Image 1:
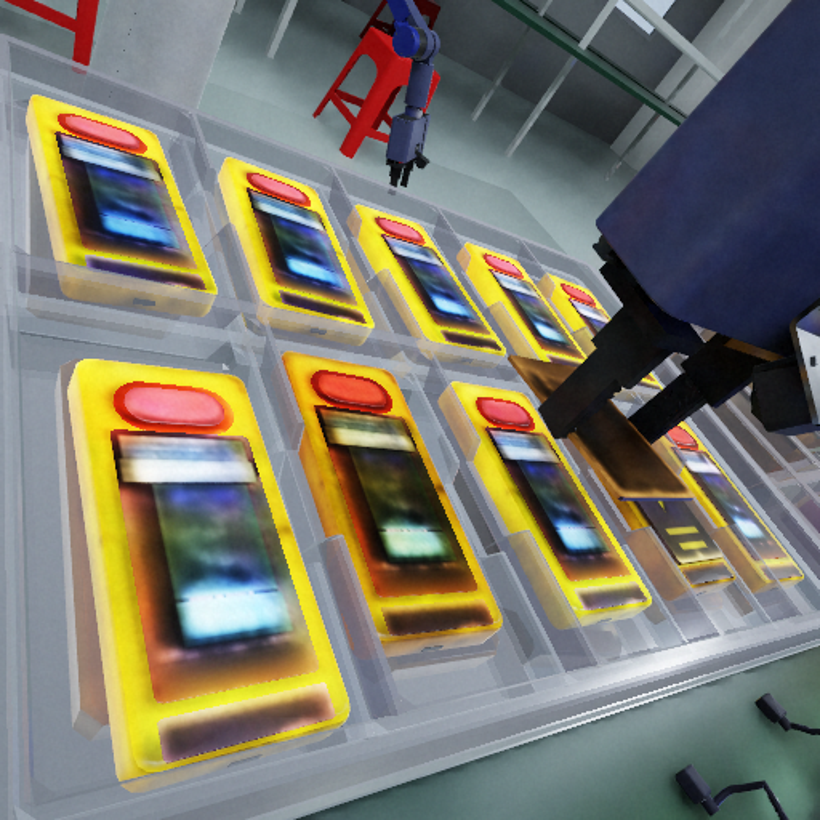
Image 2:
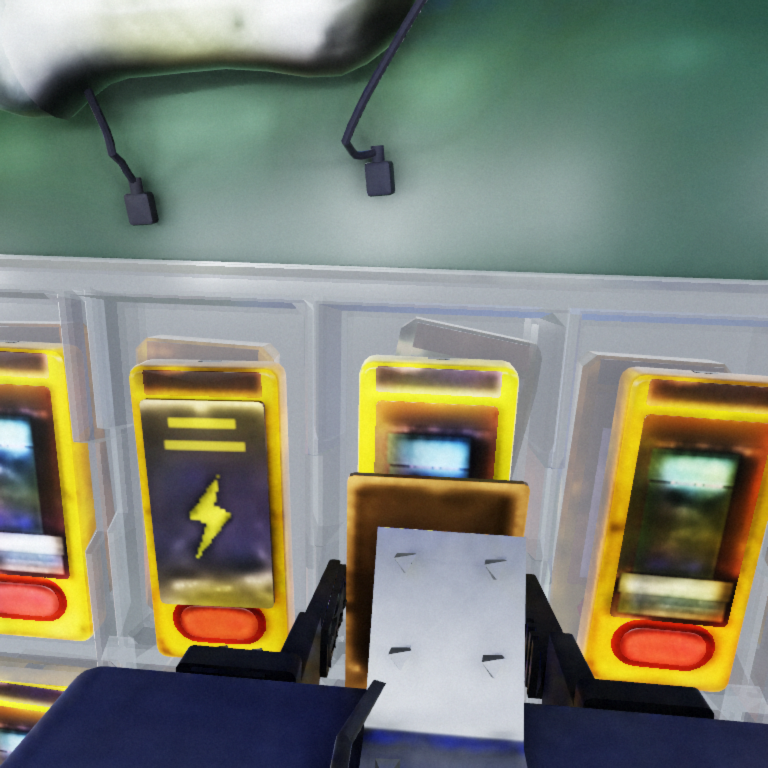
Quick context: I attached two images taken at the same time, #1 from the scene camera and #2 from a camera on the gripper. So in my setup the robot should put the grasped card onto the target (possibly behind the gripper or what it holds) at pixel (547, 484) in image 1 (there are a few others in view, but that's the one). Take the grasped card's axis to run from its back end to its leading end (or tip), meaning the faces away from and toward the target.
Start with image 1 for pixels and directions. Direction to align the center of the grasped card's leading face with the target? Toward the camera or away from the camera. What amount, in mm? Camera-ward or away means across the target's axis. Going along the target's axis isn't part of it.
toward, 2.0 mm
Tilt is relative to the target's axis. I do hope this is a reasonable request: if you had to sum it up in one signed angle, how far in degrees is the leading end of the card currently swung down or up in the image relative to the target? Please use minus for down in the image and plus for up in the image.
-5.9°
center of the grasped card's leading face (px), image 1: (596, 426)
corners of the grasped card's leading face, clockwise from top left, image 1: (505, 357), (580, 371), (693, 500), (617, 500)
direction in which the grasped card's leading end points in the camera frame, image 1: [-0.46, 0.73, 0.50]
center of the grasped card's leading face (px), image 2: (430, 594)
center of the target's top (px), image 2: (430, 527)
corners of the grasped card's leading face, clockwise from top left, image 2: (348, 471), (529, 481), (500, 699), (345, 689)
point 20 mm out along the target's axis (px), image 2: (430, 554)
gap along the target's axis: 37.6 mm
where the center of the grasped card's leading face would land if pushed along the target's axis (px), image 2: (429, 537)
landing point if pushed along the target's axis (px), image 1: (543, 476)
